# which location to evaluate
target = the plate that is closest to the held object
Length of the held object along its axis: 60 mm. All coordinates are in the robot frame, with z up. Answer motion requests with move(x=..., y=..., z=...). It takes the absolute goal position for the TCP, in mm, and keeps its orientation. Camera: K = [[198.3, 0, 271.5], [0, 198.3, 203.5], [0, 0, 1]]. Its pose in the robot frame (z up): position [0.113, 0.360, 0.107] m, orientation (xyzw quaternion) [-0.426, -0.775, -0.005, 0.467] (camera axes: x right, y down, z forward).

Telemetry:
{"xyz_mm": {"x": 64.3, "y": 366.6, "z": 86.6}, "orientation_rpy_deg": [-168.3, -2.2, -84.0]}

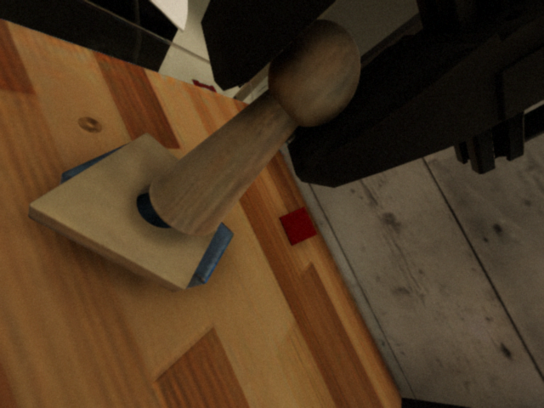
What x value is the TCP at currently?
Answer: 64.3

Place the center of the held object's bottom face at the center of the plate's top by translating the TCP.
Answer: move(x=60.9, y=361.9, z=73.9)
